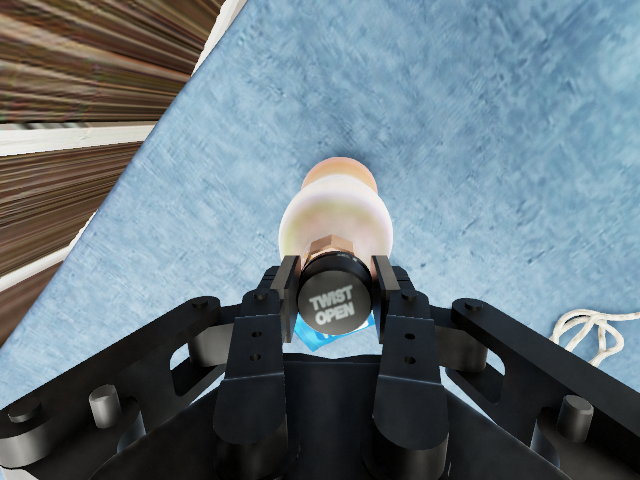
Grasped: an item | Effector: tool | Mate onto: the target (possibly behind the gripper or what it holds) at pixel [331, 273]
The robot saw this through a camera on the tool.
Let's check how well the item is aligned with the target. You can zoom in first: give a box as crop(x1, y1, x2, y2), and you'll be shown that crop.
crop(300, 200, 420, 320)
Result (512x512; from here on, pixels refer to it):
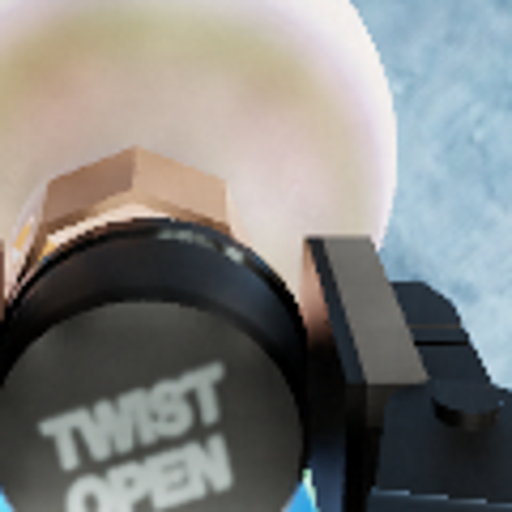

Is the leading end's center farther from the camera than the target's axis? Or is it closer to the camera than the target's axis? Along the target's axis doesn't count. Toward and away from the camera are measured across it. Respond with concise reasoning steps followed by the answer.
Leading end at x=152, y=363, target at x=135, y=312
Gap along the axis ≈ 2.0 mm
Pushed straight on, it lands at x=152, y=355
Its miss has a component of 42.2 px farther from the camera
Scale that way ≈ 8.6 px/mm
Offset = 42.2 / 8.6 = 4.9 mm
Answer: Farther

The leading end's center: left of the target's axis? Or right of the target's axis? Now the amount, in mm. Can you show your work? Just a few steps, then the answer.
Leading end at x=152, y=363, target at x=135, y=312
Gap along the axis ≈ 2.0 mm
Pushed straight on, it lands at x=152, y=355
Its miss has a component of 19.1 px right
Scale that way ≈ 9.51 px/mm
Offset = 19.1 / 9.51 = 2.0 mm
Answer: 2.0 mm right

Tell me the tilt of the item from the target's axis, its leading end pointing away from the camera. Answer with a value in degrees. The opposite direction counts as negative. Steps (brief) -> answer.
If it were straight, the item would be seen about 27° from end-on
It's seen about 26° from end-on
Its back end leans 27 - 26 = 1° closer to the camera, so its leading end points farther from the camera
Answer: 1
